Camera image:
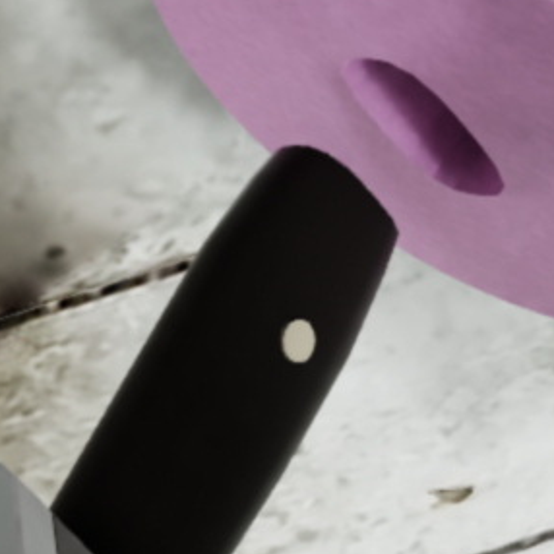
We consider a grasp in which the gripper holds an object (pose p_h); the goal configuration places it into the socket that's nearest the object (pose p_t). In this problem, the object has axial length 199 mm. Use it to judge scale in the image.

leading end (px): (348, 187)
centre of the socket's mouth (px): (422, 129)
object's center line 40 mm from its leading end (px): (139, 518)
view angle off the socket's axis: 66 deg
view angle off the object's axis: 59 deg
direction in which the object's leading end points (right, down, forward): [0.48, -0.75, 0.46]
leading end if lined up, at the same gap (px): (375, 198)
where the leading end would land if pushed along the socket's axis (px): (395, 119)
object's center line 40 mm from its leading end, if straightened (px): (118, 521)

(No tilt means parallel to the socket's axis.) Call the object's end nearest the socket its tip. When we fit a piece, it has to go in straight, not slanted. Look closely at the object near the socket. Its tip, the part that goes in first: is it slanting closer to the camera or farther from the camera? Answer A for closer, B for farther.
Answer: B

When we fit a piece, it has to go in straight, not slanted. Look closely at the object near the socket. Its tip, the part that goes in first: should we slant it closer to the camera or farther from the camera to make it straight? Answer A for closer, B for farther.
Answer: A

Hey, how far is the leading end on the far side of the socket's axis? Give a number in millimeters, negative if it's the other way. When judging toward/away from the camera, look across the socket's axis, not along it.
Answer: 1.8

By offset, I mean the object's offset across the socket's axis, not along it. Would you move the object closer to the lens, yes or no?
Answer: Yes

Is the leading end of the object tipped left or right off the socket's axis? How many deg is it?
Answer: left, 2 deg

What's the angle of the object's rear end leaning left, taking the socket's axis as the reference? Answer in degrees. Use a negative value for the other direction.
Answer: -2

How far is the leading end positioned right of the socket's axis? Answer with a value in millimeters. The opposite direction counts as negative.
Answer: -2.9
